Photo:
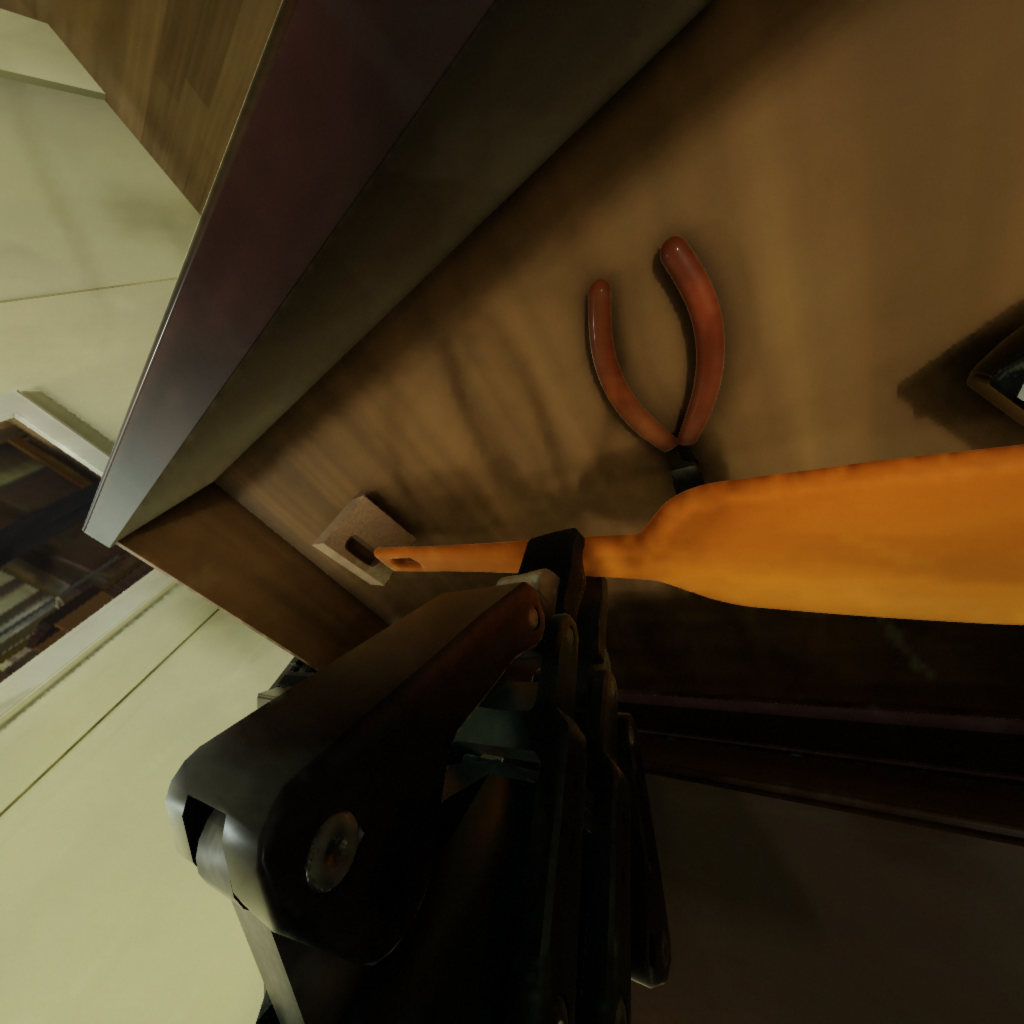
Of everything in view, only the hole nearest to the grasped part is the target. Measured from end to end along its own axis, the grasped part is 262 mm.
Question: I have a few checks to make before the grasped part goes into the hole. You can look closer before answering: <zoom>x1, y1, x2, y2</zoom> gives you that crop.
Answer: <zoom>310, 480, 490, 660</zoom>
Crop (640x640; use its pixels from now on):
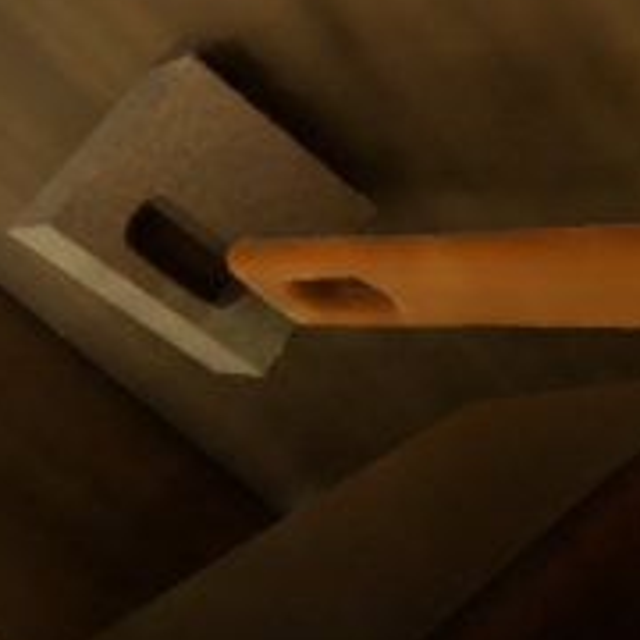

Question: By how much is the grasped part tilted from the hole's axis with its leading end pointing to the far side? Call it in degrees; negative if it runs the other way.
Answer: -4

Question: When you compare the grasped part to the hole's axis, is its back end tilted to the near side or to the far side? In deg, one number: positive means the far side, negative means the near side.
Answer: 4

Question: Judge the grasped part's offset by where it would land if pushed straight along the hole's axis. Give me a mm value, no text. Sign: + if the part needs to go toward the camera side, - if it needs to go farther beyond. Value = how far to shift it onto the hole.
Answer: 4.1
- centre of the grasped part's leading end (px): (269, 284)
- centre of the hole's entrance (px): (190, 254)
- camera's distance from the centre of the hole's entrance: 26.3 cm
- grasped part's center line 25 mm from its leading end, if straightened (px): (333, 282)
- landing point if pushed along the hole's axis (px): (211, 285)
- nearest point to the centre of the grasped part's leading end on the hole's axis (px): (247, 249)
